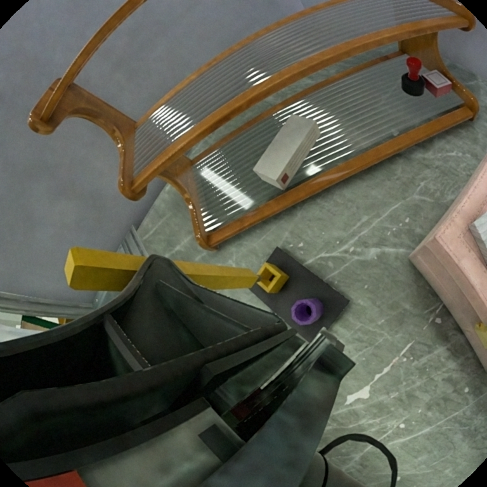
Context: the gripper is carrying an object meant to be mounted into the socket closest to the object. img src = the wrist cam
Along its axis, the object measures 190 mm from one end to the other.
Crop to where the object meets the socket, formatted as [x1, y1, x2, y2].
[210, 230, 310, 330]
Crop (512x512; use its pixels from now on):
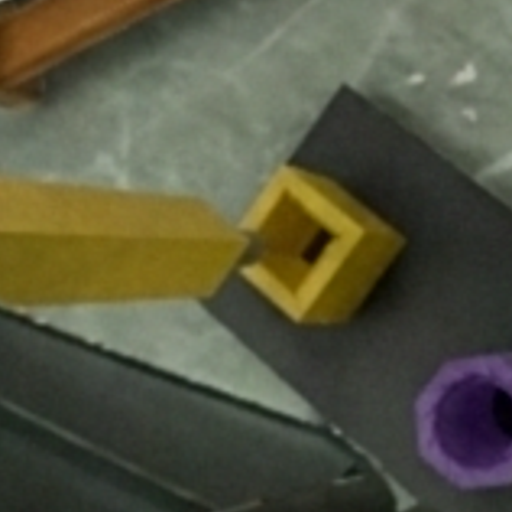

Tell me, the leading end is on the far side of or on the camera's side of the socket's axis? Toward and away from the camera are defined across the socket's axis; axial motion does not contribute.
Camera's side

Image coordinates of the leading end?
(253, 247)

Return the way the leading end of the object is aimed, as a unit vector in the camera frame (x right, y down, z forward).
[0.49, 0.14, 0.86]

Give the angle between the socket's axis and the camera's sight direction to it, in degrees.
24°

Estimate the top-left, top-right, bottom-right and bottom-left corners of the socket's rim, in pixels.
(285, 191), (338, 235), (295, 294), (243, 249)

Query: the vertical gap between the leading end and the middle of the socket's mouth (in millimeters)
21.7 mm

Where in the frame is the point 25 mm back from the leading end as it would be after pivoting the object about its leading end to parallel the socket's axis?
(197, 238)

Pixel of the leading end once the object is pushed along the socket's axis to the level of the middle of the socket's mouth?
(293, 254)

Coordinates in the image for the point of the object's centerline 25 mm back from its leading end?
(198, 247)

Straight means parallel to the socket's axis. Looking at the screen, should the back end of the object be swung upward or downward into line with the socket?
upward

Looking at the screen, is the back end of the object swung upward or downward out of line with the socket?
downward

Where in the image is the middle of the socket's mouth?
(290, 242)
